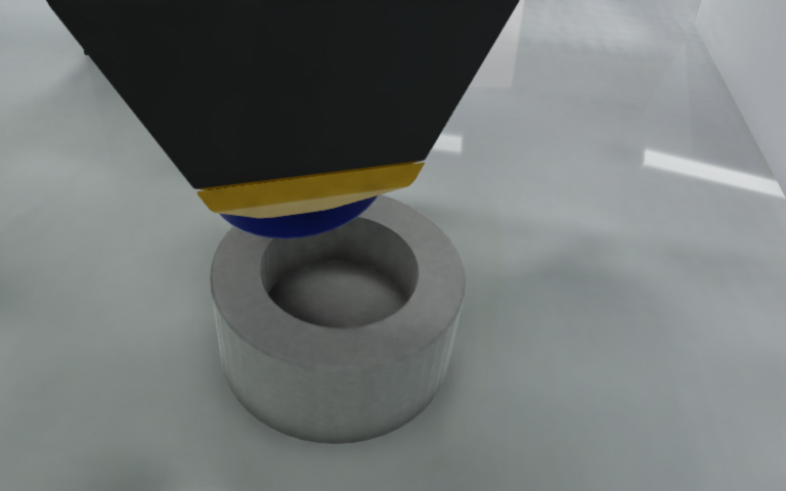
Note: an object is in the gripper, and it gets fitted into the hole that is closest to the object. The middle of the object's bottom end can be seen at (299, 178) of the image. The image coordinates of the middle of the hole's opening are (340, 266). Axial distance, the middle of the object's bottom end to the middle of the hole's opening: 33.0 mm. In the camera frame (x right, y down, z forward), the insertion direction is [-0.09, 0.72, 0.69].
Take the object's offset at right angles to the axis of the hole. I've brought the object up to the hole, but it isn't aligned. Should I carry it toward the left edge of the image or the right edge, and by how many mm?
The right edge, 11 mm
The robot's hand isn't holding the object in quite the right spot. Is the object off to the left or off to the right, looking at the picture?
It's off to the left.
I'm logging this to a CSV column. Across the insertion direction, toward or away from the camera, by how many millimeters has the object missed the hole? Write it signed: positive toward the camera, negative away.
2
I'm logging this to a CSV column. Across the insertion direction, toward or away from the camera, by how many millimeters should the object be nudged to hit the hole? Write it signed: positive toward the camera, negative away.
-2
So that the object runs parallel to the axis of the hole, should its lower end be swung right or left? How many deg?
Left, 8°
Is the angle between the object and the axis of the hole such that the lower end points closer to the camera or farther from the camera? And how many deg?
Farther, 3°
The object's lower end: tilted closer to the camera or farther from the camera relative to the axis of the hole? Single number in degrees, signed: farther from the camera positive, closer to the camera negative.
3
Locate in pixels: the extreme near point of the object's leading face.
(297, 242)
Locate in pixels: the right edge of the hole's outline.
(418, 267)
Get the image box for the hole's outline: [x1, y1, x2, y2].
[260, 214, 418, 327]
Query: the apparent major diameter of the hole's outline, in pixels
158 px
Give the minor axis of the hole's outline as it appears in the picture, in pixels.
113 px
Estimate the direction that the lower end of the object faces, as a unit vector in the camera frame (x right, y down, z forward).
[0.06, 0.68, 0.73]
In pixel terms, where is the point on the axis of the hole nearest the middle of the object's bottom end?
(344, 173)
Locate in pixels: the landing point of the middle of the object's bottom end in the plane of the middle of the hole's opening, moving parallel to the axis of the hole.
(300, 272)
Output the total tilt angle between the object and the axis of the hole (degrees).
9°
